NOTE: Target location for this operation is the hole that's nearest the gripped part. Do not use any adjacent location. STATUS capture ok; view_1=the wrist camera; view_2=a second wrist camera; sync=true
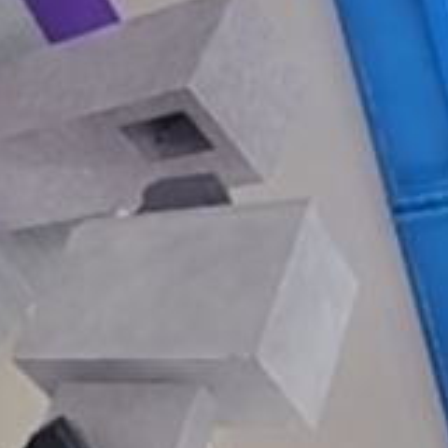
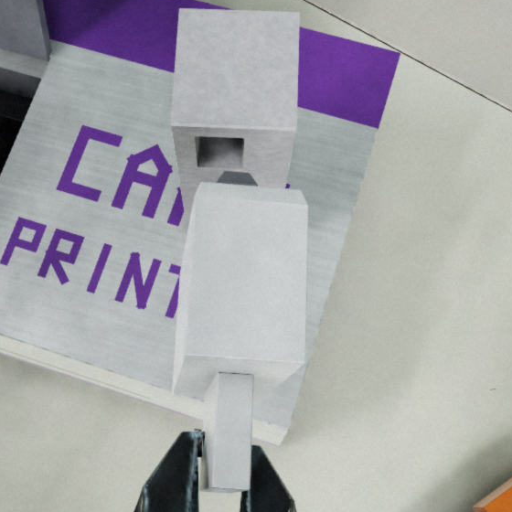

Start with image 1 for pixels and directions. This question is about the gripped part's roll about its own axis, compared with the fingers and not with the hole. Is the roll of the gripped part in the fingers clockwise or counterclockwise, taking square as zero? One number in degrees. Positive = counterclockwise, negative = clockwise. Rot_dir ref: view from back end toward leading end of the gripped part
-5

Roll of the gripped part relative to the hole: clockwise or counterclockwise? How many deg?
Clockwise, 6 degrees

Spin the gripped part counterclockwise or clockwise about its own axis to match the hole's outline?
Counterclockwise

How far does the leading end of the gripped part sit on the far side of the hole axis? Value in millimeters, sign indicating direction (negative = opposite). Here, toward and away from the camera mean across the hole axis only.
-5.0

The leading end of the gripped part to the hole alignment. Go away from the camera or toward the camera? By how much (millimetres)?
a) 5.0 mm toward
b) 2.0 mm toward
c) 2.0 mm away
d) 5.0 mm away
d
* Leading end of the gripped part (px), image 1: [195, 184]
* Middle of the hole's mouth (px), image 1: [166, 137]
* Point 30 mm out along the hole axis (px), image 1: [100, 272]
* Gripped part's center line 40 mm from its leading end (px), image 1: [108, 386]
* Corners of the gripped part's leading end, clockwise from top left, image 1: [156, 175], [216, 167], [235, 193], [174, 200]
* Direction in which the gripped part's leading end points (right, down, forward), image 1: [0.32, -0.75, 0.57]
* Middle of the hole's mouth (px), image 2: [219, 153]
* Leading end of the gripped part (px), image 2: [233, 182]
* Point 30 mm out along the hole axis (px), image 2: [212, 290]
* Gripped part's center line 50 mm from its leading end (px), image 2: [221, 439]
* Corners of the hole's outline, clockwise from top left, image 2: [194, 136], [244, 138], [242, 168], [197, 167]
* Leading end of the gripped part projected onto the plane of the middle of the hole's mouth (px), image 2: [235, 136]
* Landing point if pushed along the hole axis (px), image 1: [214, 141]

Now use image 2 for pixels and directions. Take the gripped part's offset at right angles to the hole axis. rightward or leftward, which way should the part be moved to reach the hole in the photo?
leftward

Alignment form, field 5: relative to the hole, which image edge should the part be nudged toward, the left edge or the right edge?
Left edge
